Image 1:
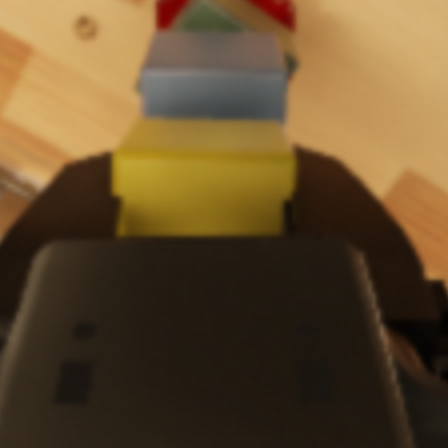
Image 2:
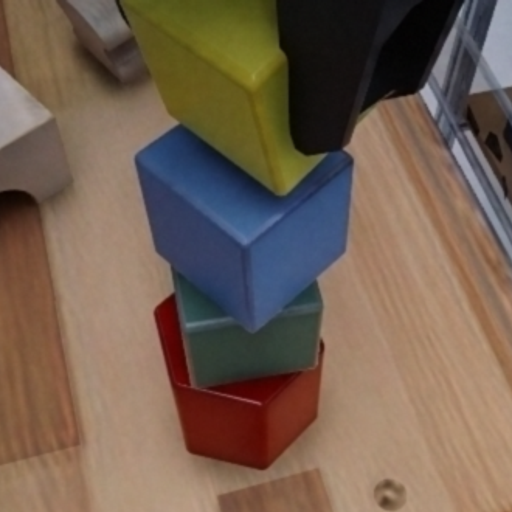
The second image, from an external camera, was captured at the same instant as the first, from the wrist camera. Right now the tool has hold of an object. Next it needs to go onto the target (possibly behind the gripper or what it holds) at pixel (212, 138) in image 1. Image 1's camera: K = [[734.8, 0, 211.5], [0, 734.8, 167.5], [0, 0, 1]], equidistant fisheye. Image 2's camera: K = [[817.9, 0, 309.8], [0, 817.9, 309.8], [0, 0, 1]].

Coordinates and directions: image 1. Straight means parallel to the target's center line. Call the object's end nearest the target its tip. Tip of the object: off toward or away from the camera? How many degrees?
Away, 12°

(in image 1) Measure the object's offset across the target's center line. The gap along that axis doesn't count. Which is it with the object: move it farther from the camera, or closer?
Move it closer to the camera, 8.2 mm.

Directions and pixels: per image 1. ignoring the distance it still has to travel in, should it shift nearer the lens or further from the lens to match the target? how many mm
nearer the lens, 8.2 mm

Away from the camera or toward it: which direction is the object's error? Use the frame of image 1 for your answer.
Away from the camera.

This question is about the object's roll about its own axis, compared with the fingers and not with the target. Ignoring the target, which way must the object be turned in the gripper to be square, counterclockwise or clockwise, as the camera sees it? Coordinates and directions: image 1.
It must be turned counterclockwise in the gripper.

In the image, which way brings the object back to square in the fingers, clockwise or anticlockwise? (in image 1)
anticlockwise
